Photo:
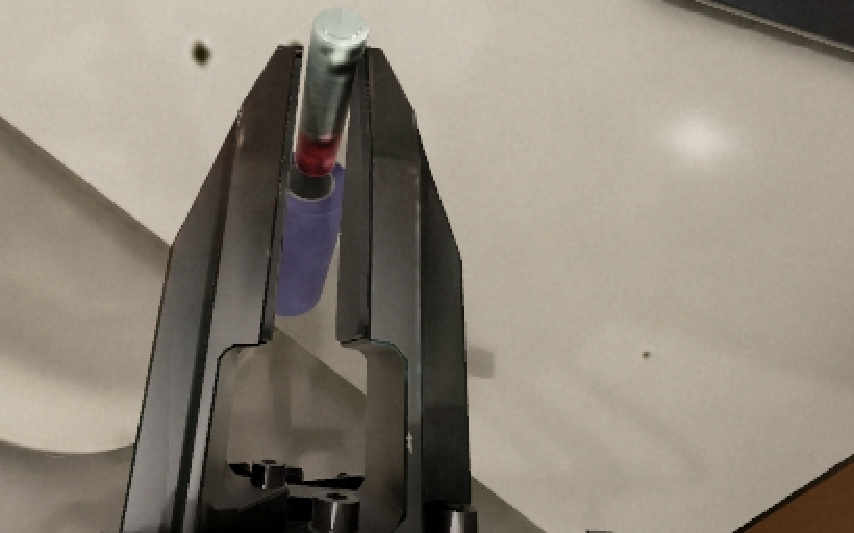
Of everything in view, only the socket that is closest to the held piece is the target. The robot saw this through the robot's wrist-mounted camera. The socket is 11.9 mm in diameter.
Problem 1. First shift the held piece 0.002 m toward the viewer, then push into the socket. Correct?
Not yet. Swing the held piece's tail end 11° away from the viewer, pivoting on its leading end. Then make that move, and push it straight in.
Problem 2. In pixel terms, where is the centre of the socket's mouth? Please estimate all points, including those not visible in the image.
[308, 180]
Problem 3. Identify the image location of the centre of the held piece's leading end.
[314, 163]
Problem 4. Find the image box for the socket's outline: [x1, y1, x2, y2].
[285, 164, 332, 199]
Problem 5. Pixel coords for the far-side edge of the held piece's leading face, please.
[317, 147]
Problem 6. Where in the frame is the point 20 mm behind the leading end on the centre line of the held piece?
[324, 111]
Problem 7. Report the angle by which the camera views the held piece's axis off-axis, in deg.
35
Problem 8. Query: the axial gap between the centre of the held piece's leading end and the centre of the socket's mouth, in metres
0.005
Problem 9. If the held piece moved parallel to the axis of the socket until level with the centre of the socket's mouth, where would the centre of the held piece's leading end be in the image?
[311, 176]
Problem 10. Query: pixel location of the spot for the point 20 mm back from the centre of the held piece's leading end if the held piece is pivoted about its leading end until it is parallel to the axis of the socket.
[327, 100]
